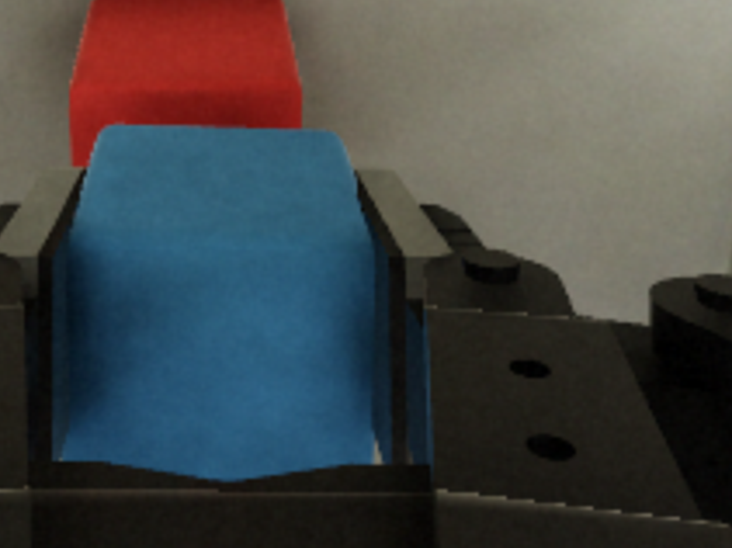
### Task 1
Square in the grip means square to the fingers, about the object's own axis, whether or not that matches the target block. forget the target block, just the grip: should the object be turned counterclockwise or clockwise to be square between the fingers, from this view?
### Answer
counterclockwise

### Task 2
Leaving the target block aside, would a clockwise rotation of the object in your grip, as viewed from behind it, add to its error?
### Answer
Yes

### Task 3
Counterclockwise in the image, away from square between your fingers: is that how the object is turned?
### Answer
No

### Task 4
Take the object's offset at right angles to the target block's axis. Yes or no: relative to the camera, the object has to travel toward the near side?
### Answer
No

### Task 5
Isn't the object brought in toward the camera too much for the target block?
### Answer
Yes

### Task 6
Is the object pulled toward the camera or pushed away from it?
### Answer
pulled

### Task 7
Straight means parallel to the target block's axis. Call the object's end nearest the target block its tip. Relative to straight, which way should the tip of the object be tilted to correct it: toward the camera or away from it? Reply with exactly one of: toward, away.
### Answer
toward

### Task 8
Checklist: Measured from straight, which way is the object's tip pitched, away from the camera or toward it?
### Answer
The tip is pitched 10° away from the camera.

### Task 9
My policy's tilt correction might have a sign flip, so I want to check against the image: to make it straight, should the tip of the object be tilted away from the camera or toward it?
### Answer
The tip should be tilted toward the camera.

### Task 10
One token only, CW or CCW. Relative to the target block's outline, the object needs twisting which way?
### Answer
CCW

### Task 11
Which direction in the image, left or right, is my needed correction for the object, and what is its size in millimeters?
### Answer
Left, 4.4 mm

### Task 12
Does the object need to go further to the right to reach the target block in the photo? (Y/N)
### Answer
N
